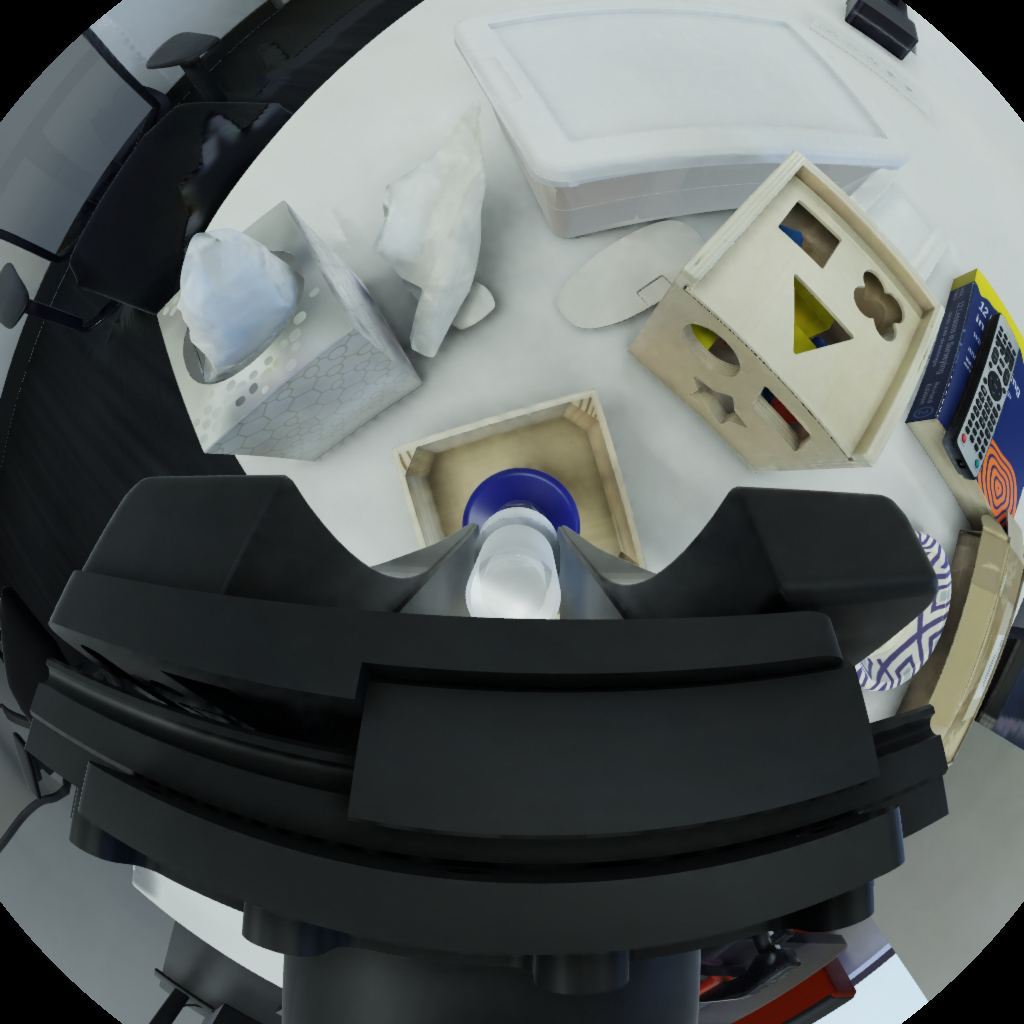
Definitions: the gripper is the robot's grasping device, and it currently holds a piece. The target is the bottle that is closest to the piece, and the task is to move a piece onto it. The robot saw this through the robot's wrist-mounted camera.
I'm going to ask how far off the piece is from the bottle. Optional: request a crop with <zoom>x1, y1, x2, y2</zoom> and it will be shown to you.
<zoom>460, 460, 620, 620</zoom>
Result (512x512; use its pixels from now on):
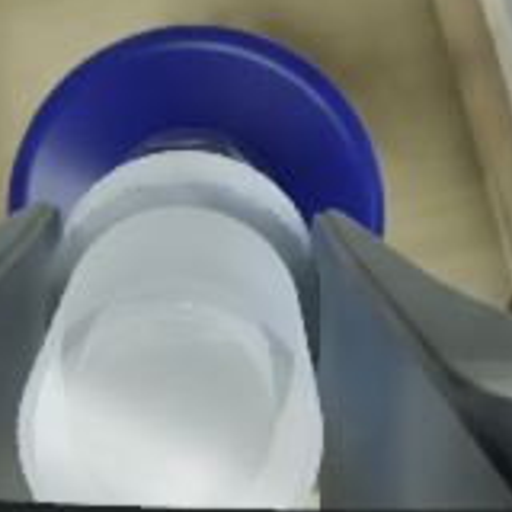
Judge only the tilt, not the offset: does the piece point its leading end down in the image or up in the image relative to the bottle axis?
Up
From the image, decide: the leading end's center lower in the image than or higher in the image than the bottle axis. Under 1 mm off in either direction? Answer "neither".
Lower
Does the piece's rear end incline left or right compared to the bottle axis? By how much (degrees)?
Right, 1°
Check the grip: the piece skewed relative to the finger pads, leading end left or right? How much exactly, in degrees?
Right, 1°
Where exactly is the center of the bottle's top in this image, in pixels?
(188, 233)
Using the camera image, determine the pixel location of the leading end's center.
(185, 282)
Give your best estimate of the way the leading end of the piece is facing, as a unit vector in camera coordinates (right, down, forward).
[0.04, -0.15, 0.99]
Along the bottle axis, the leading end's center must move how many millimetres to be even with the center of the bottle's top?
Can't tell exactly from nearly end-on: roughly 15 to 33 mm. A side view would help.
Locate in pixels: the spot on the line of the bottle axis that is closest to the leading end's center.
(180, 254)
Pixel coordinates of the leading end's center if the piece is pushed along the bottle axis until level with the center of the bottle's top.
(192, 257)
